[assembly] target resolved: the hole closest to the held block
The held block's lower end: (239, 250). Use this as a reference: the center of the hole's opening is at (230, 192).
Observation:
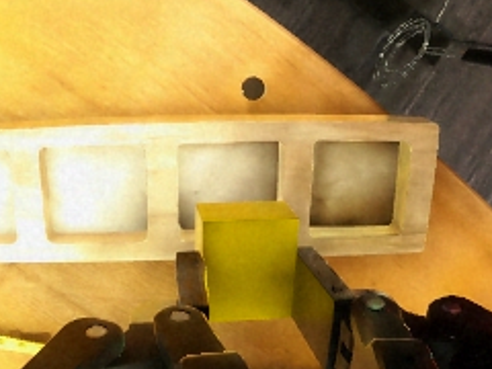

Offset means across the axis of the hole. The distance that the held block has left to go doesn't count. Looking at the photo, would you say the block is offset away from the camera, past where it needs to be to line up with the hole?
Yes
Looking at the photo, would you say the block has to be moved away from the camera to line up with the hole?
No
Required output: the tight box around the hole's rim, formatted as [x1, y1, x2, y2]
[175, 140, 283, 242]
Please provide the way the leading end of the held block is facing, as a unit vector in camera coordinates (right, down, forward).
[-0.04, -0.32, 0.95]
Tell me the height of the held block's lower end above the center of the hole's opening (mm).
36 mm
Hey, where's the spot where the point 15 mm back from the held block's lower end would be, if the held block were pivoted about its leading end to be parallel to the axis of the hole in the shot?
(245, 270)
